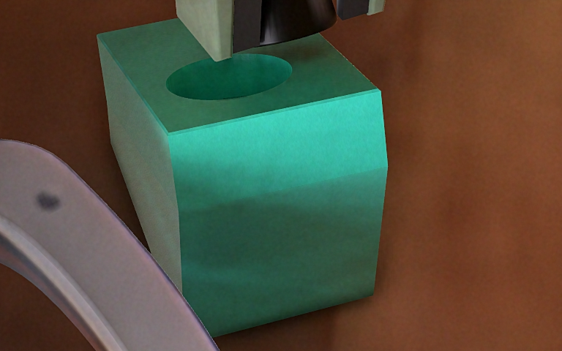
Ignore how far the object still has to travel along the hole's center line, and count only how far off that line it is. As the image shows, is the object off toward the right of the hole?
Yes

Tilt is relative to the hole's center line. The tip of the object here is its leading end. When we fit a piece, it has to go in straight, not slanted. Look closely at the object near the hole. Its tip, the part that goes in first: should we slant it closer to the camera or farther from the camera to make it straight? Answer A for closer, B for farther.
B

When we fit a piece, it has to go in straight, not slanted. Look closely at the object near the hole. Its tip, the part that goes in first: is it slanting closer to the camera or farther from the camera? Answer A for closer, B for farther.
A

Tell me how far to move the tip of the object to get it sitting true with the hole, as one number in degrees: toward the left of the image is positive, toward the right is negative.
6°

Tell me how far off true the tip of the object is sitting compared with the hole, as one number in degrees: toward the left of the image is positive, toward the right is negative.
-6°

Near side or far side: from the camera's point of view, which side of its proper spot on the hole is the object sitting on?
Far side

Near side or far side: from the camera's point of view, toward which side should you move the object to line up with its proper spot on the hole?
Near side

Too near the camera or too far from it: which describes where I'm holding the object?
Too far from it.
